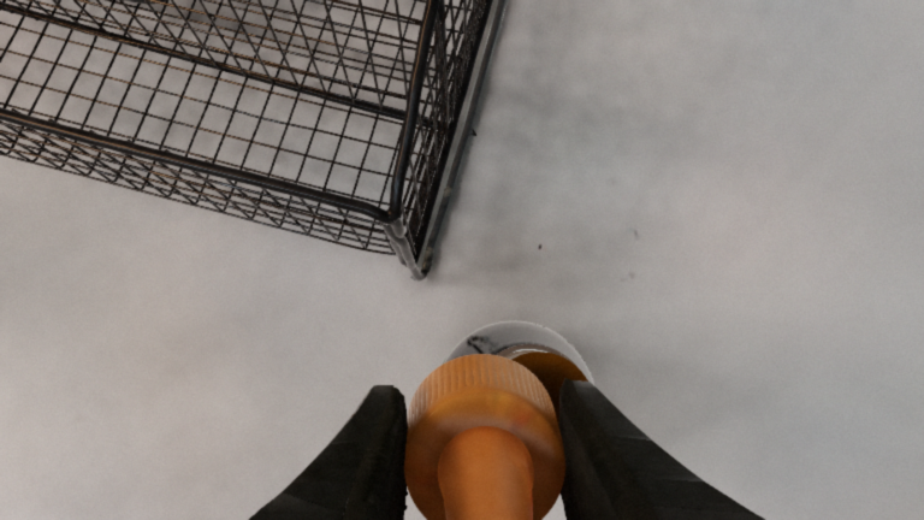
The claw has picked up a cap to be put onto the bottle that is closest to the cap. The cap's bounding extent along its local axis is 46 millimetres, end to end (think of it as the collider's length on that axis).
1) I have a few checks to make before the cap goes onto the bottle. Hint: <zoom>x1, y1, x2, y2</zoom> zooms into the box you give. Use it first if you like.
<zoom>250, 90, 680, 520</zoom>
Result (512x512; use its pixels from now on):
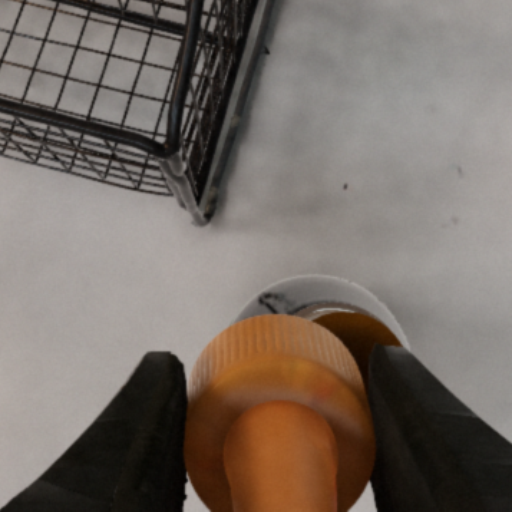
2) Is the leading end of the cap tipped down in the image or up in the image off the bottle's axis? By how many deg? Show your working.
Leading end at (274, 397)
30 mm back along its center line: (283, 488)
If it were straight, that would be at (281, 408)
The difference has a component of 81.3 px down in the image
At about 7.67 px/mm, that's 81.3 / 7.67 = 10.6 mm
Its rear end leans asin(10.6 / 30) = 21° that way, so its leading end points up in the image
So: up, 21 degrees
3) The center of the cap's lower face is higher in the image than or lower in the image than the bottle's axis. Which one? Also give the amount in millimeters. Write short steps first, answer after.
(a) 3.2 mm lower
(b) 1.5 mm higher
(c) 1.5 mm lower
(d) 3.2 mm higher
Leading end at (274, 397), bottle at (346, 377)
Gap along the axis ≈ 8.7 mm
Pushed straight on, it lands at (273, 395)
Its miss has a component of 17.5 px down in the image
Scale that way ≈ 5.4 px/mm
Offset = 17.5 / 5.4 = 3.2 mm
So: a
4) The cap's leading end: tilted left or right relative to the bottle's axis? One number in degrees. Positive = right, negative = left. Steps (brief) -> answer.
Leading end at (274, 397)
30 mm back along its center line: (283, 488)
If it were straight, that would be at (281, 408)
The difference has a component of 1.9 px right
At about 7.29 px/mm, that's 1.9 / 7.29 = 0.3 mm
Its rear end leans asin(0.3 / 30) = 1° that way, so its leading end points left
So: -1
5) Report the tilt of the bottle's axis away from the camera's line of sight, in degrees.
7 degrees
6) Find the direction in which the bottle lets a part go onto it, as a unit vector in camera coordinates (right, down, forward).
[0.00, 0.22, 0.98]
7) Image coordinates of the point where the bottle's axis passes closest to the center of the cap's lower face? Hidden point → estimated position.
(352, 378)
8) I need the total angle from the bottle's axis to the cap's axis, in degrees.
21 degrees
